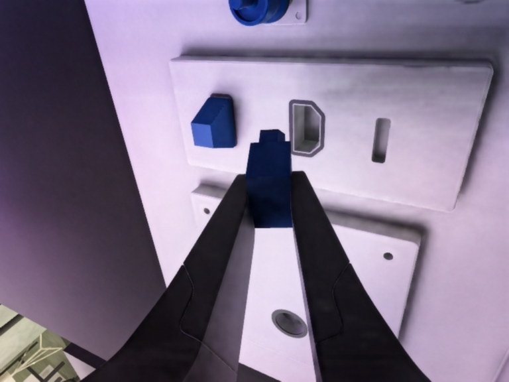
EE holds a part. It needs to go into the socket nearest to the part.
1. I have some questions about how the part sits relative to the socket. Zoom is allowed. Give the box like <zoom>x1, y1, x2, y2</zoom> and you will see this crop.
<zoom>170, 100, 350, 280</zoom>
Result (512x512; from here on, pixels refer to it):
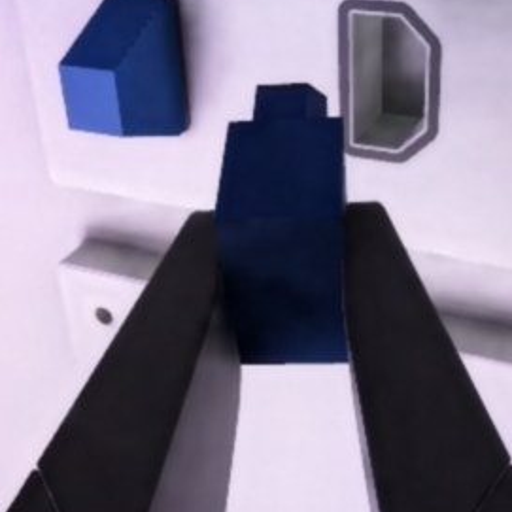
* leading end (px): (296, 142)
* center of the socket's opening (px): (388, 86)
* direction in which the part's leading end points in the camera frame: [0.08, -0.69, 0.72]
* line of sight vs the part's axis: 37 deg
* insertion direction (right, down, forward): [0.45, -0.49, 0.75]
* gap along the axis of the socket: 19.9 mm
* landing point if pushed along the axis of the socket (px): (356, 83)
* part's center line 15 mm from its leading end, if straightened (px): (239, 196)
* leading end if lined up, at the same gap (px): (331, 145)
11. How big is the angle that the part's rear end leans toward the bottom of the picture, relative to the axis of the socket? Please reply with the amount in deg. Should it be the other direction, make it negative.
10
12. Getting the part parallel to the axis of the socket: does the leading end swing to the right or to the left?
right
